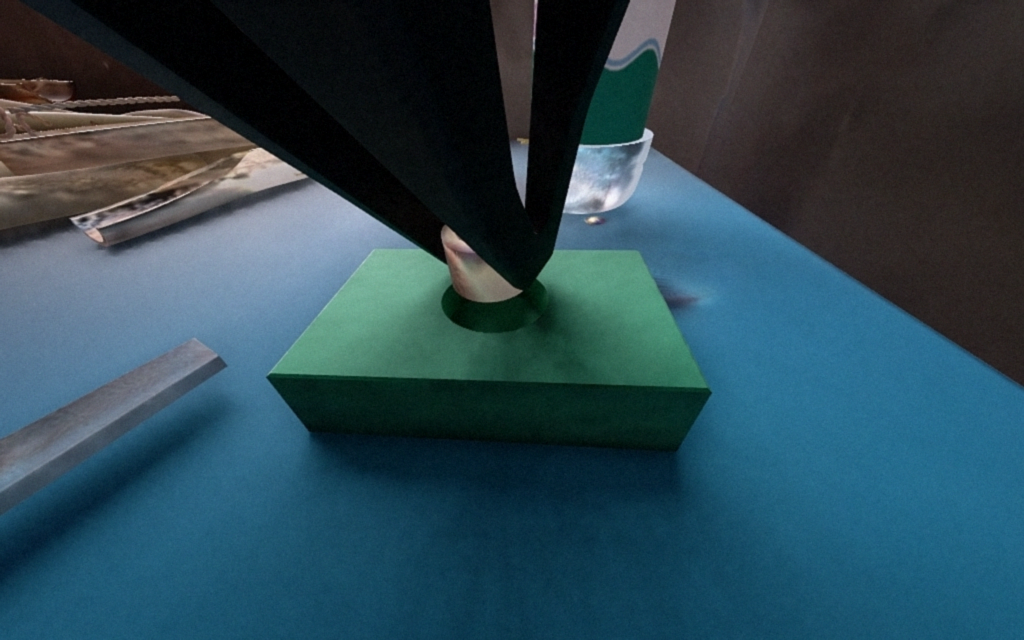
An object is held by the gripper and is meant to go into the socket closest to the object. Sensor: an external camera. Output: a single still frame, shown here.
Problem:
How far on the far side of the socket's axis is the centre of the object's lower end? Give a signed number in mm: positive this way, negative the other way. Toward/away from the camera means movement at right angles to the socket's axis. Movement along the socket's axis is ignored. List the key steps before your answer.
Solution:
Leading end at (491, 276), socket at (495, 296)
Gap along the axis ≈ 1.1 mm
Pushed straight in, it lands at (492, 279)
Its miss has a component of 17.2 px to the far side
Scale that way ≈ 2.11 px/mm
Offset = 17.2 / 2.11 = 8.2 mm
=> 8.2

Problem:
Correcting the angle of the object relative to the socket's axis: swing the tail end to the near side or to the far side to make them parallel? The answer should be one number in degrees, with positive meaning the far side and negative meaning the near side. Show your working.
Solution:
Leading end at (491, 276)
10 mm back along its center line: (486, 244)
If it were straight, that would be at (489, 242)
The difference has a component of 1.2 px to the near side
At about 1.78 px/mm, that's 1.2 / 1.78 = 0.7 mm
Its tail end leans asin(0.7 / 10) = 4° that way, so its leading end points to the far side
=> 4

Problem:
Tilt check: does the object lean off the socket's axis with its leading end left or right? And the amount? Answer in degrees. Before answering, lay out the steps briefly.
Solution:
Leading end at (491, 276)
10 mm back along its center line: (486, 244)
If it were straight, that would be at (489, 242)
The difference has a component of 2.5 px left
At about 3.97 px/mm, that's 2.5 / 3.97 = 0.6 mm
Its tail end leans asin(0.6 / 10) = 3° that way, so its leading end points right
=> Right, 3 degrees
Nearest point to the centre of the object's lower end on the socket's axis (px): (495, 293)
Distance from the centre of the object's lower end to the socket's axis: 8.2 mm
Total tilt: 5 degrees
